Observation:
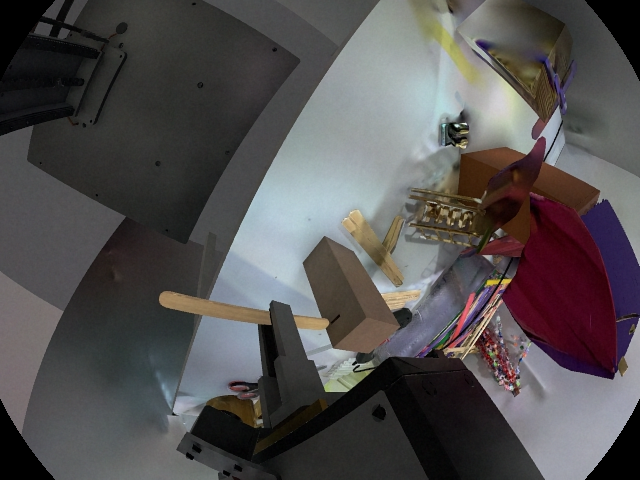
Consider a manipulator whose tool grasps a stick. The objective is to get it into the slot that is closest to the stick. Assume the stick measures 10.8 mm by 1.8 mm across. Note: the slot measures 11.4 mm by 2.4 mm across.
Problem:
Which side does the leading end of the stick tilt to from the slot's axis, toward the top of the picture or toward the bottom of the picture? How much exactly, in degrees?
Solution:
6.8 degrees up
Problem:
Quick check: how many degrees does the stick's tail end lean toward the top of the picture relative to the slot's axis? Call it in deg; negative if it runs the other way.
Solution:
-6.8
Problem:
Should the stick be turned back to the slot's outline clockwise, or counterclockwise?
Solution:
clockwise
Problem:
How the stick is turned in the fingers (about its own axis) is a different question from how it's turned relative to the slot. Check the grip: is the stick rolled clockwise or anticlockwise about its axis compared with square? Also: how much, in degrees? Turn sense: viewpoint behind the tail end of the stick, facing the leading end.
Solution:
7.4 degrees anticlockwise
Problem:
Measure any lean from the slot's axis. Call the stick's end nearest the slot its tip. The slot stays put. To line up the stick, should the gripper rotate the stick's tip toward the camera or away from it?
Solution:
Rotate the tip 2.7° toward the camera.
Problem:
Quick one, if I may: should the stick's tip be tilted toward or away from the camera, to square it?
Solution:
Toward
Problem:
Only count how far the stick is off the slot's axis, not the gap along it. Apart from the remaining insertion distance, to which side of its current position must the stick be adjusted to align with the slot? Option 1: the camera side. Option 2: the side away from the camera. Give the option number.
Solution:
1
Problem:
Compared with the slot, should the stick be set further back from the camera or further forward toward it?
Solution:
Further forward
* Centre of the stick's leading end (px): (327, 324)
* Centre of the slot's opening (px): (335, 319)
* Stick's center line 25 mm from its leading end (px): (302, 322)
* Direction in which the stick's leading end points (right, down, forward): [0.75, 0.28, 0.59]
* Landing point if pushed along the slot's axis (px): (330, 325)
